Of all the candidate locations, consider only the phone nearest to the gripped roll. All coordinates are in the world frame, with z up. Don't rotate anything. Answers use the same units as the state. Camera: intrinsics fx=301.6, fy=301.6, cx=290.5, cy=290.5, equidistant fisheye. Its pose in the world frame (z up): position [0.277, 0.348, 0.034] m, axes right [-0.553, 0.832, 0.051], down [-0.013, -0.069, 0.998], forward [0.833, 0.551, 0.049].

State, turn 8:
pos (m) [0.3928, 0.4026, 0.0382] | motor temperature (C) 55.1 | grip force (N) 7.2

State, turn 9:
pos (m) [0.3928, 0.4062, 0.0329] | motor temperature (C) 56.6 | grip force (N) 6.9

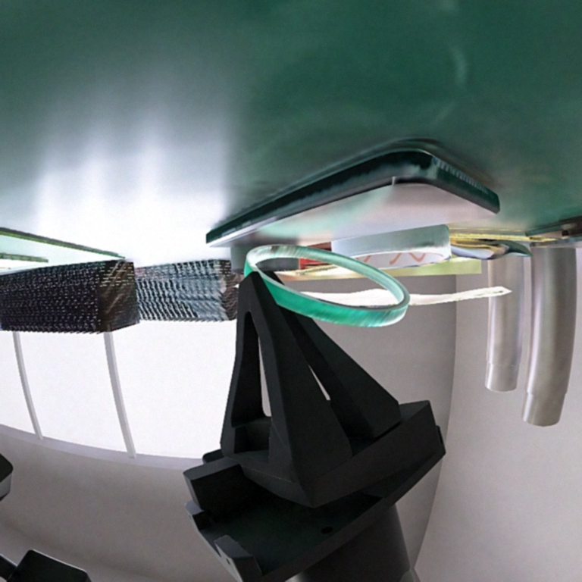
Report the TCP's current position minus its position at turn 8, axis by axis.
[0.0000, 0.0036, -0.0053]
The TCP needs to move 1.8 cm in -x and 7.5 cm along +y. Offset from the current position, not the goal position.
[-0.0180, 0.0750, 0.0000]
